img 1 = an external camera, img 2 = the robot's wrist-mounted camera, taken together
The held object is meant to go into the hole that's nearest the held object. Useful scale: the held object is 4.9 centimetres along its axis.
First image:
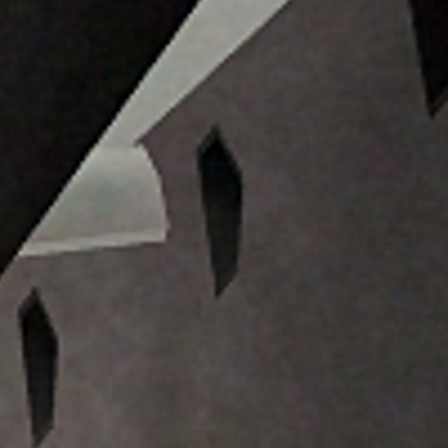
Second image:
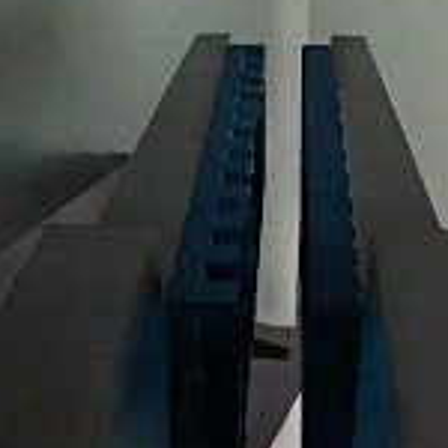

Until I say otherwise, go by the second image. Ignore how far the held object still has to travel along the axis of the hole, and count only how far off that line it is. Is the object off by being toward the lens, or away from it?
Away from the lens, 1.7 mm.
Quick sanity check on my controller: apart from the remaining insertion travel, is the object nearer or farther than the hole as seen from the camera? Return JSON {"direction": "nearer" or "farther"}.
{"direction": "farther"}
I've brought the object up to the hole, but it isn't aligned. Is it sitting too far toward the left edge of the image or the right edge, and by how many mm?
The right edge, 2.0 mm
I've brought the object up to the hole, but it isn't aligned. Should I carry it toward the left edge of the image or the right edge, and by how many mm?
The left edge, 2.0 mm
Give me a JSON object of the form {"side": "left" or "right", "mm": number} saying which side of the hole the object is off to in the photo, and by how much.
{"side": "right", "mm": 2.0}
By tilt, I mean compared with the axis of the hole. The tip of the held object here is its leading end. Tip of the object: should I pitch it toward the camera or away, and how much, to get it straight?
Away, 10°
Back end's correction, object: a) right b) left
a
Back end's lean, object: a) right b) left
b
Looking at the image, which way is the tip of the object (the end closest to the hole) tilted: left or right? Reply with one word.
right
